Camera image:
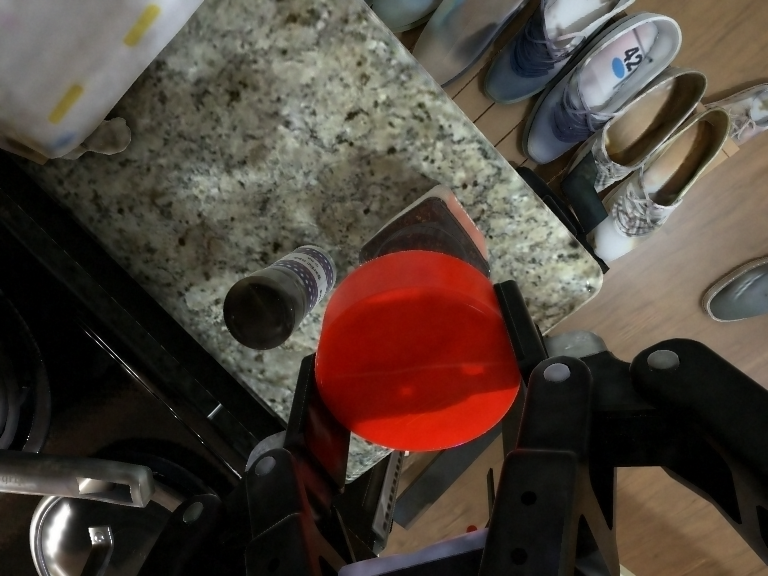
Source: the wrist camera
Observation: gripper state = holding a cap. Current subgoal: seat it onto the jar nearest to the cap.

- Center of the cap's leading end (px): (414, 332)
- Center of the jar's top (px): (417, 284)
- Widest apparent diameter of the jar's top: 104 px
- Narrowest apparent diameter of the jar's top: 99 px
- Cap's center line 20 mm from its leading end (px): (416, 374)
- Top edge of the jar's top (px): (418, 232)
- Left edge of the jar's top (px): (365, 282)
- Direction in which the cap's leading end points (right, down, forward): [0.03, -0.49, 0.87]
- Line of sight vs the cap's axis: 34 degrees
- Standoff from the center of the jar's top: 94.8 mm
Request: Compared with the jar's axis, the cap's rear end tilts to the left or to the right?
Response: Right
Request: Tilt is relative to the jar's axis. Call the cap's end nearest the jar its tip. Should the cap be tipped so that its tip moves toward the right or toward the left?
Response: Its tip should move toward the right.
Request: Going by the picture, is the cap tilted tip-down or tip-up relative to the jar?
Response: tip-up
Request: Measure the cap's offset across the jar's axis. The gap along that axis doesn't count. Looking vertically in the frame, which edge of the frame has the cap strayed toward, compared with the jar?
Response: The top edge
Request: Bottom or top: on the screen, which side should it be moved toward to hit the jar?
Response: bottom
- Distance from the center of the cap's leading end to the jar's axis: 13.9 mm
